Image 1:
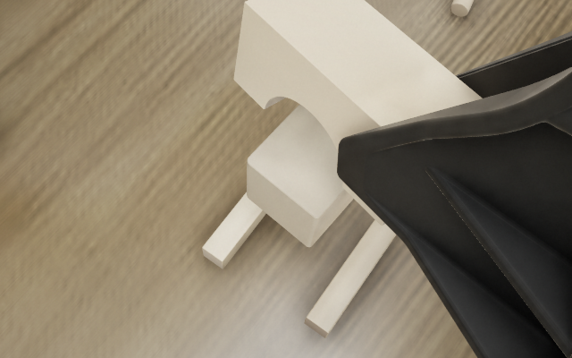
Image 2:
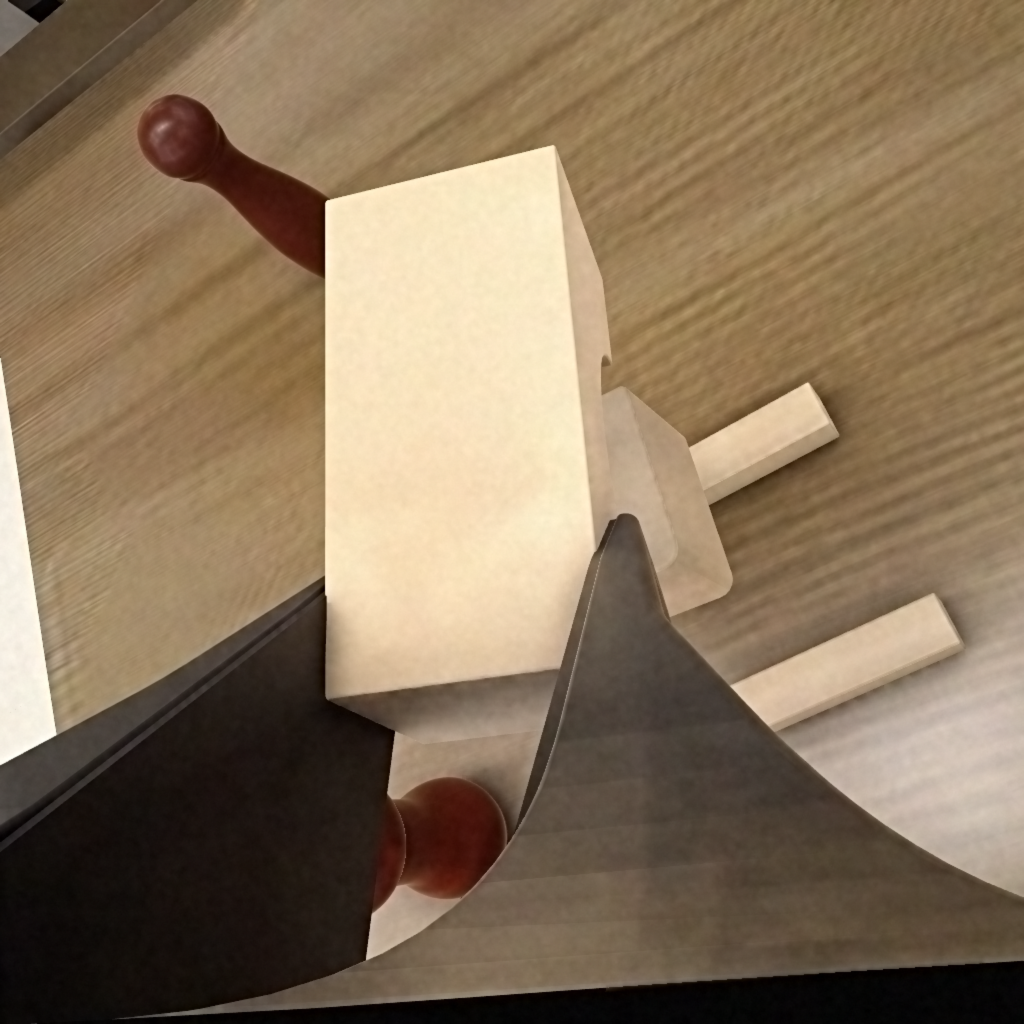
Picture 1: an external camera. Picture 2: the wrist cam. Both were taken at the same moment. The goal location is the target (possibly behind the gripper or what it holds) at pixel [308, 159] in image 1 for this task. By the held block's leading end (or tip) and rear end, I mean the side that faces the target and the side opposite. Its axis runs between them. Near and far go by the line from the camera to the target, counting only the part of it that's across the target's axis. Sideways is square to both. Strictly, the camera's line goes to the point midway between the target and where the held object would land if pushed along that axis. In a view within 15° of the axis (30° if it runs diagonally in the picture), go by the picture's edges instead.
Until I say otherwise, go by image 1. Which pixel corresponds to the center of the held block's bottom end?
(340, 126)
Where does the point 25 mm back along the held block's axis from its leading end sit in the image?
(361, 63)
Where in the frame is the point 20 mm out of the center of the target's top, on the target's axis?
(314, 129)
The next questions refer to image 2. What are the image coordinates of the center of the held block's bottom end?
(518, 498)
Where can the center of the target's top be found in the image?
(572, 504)
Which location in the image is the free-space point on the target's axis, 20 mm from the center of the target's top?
(513, 473)
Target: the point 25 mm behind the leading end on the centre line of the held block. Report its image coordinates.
(459, 416)
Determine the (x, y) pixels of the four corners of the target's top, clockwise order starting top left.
(473, 454), (624, 383), (684, 561), (519, 627)
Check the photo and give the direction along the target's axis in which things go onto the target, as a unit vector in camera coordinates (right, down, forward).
[0.46, 0.21, 0.86]
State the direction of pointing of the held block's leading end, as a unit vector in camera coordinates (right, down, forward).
[0.27, 0.35, 0.90]
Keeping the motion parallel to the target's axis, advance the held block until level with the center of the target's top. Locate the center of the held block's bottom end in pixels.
(598, 537)
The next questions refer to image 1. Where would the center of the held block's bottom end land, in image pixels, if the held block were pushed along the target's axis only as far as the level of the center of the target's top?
(329, 166)
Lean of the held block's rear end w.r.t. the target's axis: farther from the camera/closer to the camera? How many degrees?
Farther, 14 degrees
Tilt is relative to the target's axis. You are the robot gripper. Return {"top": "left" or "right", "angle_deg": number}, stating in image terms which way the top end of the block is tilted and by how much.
{"top": "right", "angle_deg": 3}
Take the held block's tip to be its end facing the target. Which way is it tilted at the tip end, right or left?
left
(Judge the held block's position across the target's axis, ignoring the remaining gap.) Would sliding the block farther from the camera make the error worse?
No
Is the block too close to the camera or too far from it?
Too close
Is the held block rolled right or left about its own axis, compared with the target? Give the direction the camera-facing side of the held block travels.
Left
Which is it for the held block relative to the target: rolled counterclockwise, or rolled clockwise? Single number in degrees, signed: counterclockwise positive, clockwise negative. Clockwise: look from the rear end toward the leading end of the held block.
-10
